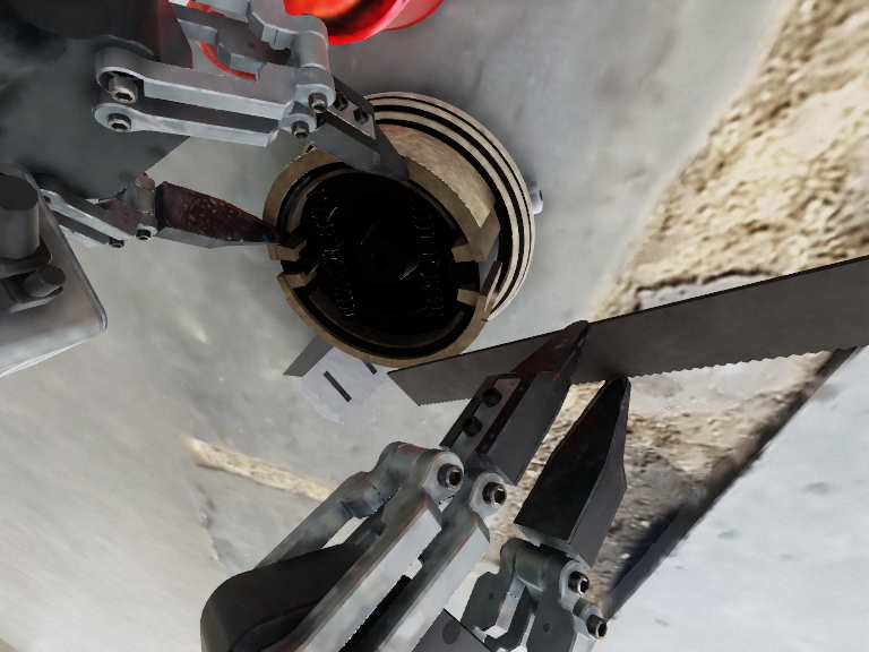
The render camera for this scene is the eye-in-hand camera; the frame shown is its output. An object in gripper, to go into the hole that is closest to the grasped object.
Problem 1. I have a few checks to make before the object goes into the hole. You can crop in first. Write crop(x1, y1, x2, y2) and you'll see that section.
crop(280, 240, 600, 560)
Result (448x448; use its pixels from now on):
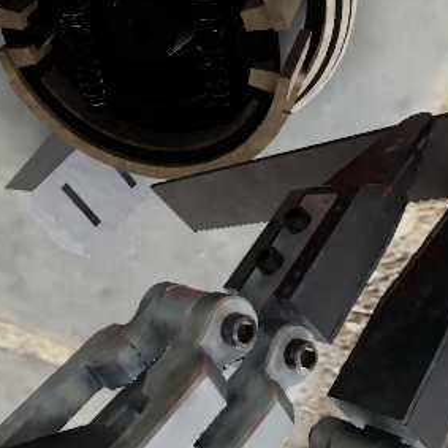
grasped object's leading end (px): (173, 208)
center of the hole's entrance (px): (81, 205)
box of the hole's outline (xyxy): [60, 182, 101, 227]
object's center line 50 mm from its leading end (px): (268, 191)
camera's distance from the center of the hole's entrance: 33.1 cm
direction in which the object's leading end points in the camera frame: [-0.63, 0.21, 0.75]
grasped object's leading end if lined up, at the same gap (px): (190, 221)
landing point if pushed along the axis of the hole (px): (67, 195)
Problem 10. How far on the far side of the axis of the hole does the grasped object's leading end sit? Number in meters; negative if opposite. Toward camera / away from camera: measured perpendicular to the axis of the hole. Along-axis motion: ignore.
-0.008
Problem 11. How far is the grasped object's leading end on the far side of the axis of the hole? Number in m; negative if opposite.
-0.008
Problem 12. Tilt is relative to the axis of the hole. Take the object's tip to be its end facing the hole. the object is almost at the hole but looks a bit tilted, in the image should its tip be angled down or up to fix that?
its tip should be angled up.
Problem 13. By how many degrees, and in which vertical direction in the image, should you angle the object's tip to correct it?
10° up
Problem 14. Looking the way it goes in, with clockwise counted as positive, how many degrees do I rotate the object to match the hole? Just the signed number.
+4
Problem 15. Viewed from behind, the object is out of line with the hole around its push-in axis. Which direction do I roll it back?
Clockwise
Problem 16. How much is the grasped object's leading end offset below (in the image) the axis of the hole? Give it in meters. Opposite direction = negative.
-0.004
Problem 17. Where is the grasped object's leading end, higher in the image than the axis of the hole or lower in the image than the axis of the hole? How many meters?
higher, 0.004 m
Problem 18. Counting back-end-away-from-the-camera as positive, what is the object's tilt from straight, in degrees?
4 degrees
